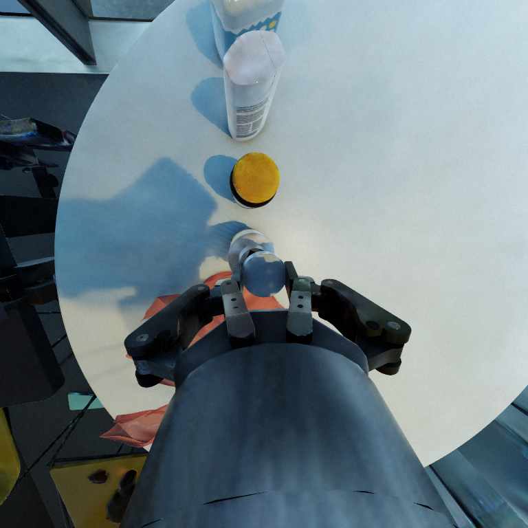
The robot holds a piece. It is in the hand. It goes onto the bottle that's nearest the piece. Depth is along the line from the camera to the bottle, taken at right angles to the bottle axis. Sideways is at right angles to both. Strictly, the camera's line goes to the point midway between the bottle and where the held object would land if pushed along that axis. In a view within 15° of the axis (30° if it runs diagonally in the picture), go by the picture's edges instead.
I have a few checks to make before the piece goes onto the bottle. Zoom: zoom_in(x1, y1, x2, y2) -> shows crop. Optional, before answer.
zoom_in(210, 220, 310, 320)
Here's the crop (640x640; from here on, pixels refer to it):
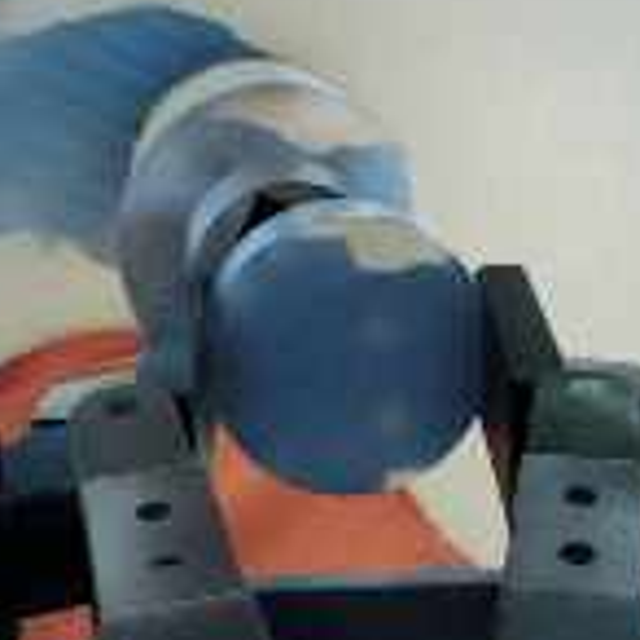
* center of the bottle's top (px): (292, 279)
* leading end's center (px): (338, 333)
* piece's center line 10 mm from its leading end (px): (347, 349)
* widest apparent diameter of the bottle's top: 200 px
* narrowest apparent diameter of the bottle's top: 192 px
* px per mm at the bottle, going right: 6.4
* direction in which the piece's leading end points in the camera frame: [-0.13, -0.18, 0.97]
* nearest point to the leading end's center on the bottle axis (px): (301, 301)
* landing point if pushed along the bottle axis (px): (327, 309)
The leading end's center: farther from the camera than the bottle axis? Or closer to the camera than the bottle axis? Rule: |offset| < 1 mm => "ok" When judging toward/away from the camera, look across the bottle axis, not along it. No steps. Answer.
farther
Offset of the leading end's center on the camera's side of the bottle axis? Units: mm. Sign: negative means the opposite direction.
-7
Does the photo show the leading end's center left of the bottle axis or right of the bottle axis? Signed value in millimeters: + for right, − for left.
+3
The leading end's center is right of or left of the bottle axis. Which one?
right
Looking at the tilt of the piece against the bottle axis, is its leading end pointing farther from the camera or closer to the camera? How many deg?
3 deg farther
